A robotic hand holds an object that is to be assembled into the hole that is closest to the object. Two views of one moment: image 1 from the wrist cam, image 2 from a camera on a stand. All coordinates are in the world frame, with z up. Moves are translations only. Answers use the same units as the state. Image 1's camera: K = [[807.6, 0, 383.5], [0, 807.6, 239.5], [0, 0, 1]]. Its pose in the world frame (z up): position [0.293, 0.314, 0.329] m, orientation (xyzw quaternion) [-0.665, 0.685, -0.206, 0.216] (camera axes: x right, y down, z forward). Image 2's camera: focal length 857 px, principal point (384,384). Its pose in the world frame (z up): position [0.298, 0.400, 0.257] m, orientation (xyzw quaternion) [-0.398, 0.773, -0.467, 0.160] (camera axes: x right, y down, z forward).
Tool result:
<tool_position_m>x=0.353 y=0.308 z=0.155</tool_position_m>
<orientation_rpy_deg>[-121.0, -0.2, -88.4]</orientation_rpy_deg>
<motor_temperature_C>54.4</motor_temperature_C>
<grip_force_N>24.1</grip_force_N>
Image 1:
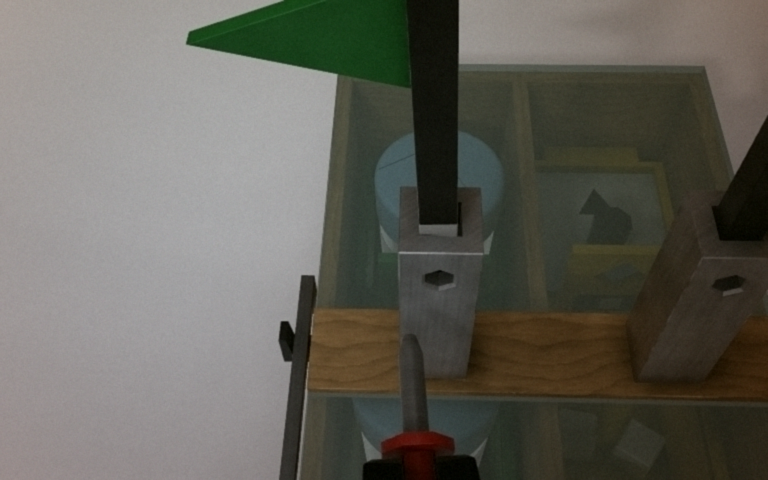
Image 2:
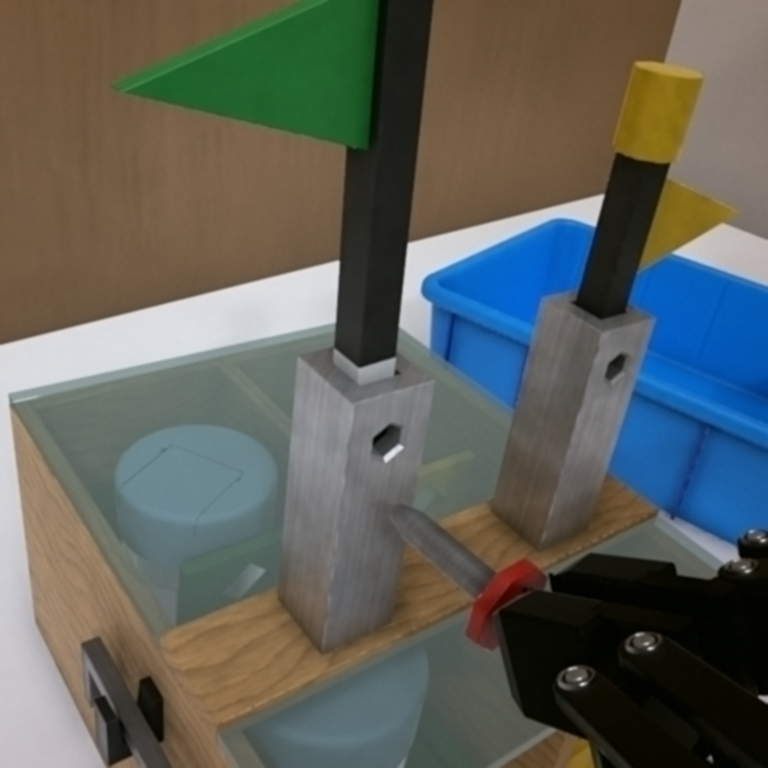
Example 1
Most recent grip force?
24.1 N

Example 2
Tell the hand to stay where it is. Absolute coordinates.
x=0.353 y=0.308 z=0.155

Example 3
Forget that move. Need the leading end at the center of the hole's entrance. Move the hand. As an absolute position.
x=0.365 y=0.300 z=0.160
